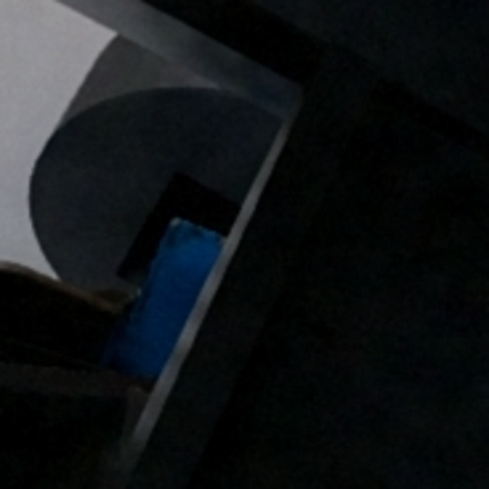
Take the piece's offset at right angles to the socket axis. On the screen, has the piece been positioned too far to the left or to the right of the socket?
It has been positioned too far to the right.
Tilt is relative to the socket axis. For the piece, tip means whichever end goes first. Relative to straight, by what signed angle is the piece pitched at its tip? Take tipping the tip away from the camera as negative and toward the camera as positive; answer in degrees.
+4°
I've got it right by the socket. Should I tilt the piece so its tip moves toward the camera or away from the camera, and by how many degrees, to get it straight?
Tip away from the camera, 4°
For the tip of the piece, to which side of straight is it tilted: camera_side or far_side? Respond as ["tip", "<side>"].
["tip", "camera_side"]
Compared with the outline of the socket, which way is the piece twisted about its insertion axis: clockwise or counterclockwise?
It's twisted counterclockwise.
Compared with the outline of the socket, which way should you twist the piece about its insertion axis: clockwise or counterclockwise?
Twist it clockwise.
